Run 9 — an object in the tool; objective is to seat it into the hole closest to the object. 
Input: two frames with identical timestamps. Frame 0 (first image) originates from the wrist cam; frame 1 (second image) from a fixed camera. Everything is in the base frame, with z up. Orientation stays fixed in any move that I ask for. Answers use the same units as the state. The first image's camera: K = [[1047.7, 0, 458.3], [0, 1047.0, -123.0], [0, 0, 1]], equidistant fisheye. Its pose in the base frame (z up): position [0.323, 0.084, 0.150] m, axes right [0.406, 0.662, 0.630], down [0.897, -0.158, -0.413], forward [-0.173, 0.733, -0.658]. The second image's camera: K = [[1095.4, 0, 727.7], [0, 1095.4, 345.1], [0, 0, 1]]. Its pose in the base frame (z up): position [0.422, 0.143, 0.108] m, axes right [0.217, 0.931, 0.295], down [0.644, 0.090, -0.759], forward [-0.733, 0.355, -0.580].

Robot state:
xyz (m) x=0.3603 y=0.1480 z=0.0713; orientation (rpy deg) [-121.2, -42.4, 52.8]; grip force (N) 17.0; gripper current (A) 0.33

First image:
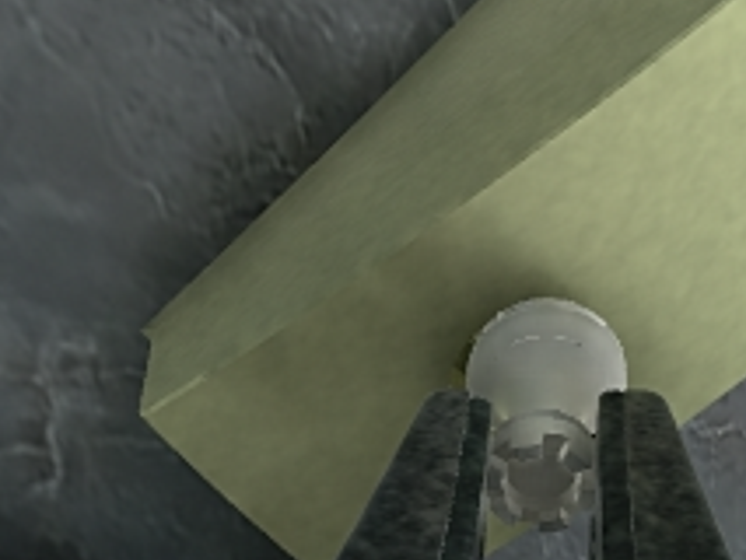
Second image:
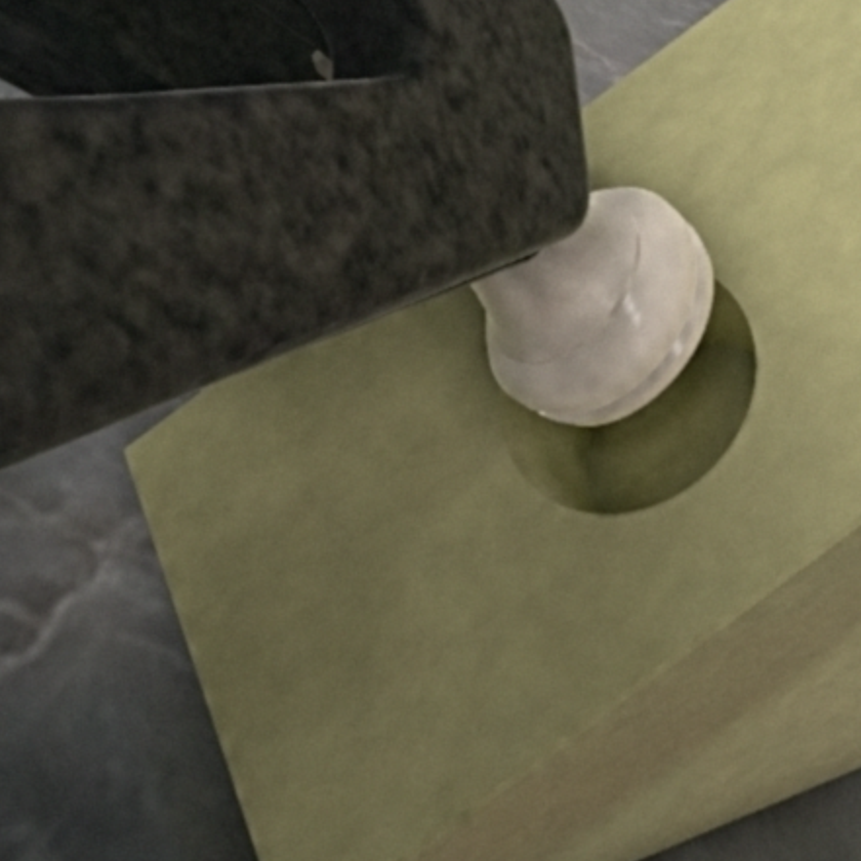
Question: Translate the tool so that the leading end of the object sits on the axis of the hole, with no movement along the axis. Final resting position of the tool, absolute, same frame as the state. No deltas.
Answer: x=0.3634 y=0.1473 z=0.0694
